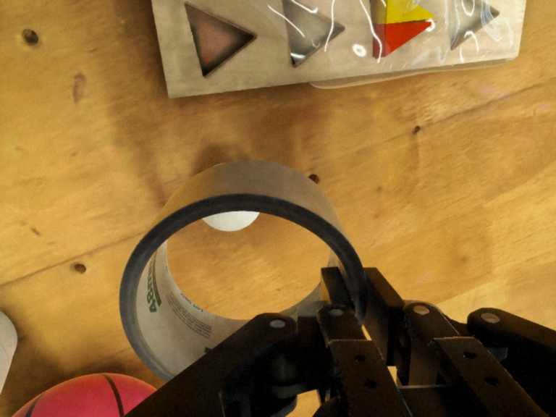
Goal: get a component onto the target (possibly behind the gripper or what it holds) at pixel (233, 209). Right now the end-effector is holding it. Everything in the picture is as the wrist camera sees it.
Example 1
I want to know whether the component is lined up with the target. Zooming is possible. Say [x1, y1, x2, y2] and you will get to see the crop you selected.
[40, 30, 370, 360]
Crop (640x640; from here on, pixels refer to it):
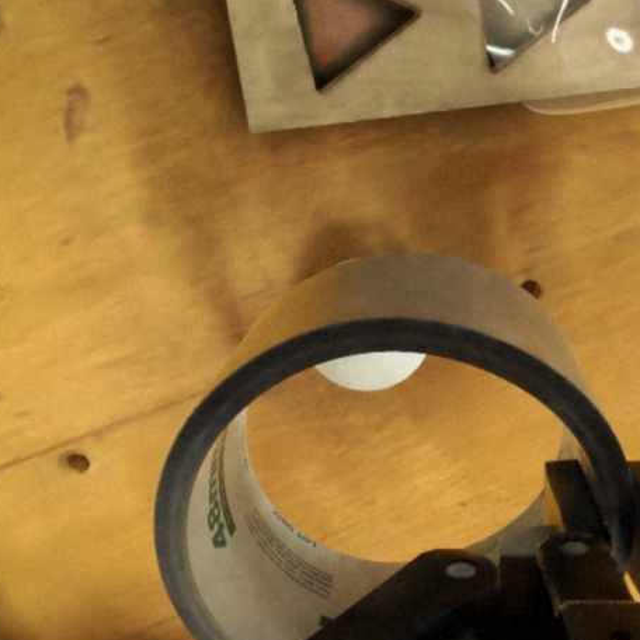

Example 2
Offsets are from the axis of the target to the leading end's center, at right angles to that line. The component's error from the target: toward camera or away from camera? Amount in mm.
Away from camera, 8.6 mm.

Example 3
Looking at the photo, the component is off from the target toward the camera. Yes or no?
No

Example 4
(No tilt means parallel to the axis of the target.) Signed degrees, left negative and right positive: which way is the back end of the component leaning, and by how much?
-11°

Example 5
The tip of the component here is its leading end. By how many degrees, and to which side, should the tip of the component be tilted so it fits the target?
11° to the left

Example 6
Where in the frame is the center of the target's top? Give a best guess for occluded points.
(375, 348)

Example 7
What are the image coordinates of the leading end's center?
(402, 428)

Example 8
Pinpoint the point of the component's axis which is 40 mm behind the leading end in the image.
(393, 516)

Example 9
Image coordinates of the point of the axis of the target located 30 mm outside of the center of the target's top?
(392, 394)

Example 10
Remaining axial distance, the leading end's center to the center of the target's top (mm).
32.1 mm

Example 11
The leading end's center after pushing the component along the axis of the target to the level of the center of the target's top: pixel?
(383, 375)

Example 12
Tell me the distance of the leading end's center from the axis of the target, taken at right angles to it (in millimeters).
8.6 mm
